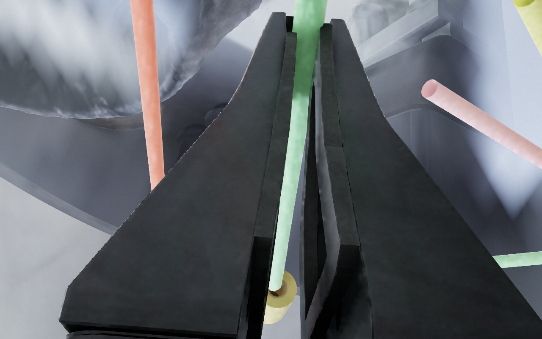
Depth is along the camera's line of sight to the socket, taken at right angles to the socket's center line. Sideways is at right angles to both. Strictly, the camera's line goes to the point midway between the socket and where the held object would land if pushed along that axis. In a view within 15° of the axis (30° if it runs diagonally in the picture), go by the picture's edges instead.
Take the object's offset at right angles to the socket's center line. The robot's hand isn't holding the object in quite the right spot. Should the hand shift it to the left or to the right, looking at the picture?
It should shift it to the right.
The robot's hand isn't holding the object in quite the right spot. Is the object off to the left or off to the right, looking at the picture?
It's off to the left.
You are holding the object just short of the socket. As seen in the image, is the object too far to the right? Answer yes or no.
No
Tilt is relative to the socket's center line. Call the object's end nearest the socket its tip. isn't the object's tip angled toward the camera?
yes
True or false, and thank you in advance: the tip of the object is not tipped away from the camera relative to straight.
True
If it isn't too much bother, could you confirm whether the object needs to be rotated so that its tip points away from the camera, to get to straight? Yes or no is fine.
Yes
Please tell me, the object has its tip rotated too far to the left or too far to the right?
Too far to the right.
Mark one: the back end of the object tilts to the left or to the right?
left
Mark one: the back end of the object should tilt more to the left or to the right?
right
